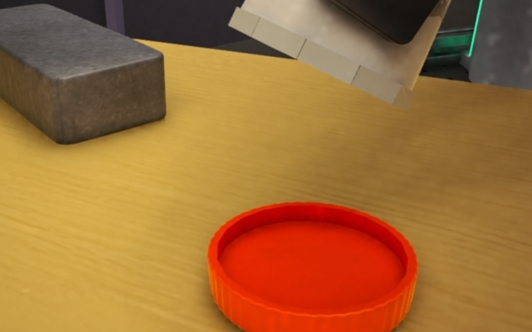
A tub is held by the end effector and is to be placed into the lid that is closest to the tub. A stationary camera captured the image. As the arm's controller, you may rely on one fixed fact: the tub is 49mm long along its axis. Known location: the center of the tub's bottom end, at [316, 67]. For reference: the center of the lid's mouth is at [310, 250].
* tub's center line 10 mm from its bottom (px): [335, 27]
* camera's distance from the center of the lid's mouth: 17.0 cm
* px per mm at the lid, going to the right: 4.1
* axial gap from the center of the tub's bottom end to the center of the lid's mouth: 45.7 mm
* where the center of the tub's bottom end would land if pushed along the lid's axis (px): [308, 238]
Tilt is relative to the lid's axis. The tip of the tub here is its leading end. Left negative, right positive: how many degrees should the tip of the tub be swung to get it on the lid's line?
24°
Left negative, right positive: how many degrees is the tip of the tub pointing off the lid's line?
-24°
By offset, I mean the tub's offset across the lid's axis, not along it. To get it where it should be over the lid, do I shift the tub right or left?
right
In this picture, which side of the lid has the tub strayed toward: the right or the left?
It has strayed toward the left.
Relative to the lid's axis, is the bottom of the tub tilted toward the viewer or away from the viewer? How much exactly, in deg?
16 degrees toward
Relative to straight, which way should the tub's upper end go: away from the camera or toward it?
Its upper end should go toward the camera.
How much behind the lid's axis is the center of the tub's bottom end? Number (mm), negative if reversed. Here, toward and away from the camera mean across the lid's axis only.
5.7
